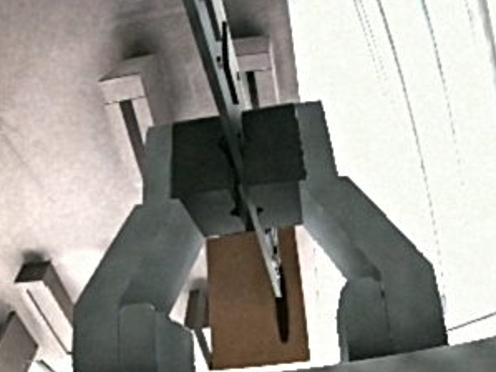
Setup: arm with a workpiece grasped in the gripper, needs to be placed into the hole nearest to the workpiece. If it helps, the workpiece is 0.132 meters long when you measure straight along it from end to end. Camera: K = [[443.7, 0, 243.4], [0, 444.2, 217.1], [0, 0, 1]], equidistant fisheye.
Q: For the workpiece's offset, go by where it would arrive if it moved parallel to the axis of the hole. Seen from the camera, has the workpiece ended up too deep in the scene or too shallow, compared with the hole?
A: Too deep
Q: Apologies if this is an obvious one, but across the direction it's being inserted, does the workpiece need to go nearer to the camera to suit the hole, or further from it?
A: nearer
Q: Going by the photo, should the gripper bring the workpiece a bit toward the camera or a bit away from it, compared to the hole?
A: A bit toward the camera, 12 mm.
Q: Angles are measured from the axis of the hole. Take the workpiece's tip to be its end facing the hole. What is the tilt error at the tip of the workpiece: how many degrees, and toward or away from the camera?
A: 5° toward the camera
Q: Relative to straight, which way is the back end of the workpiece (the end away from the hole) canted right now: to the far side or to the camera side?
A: Far side
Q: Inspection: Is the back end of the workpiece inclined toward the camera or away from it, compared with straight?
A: The back end is inclined 5° away from the camera.
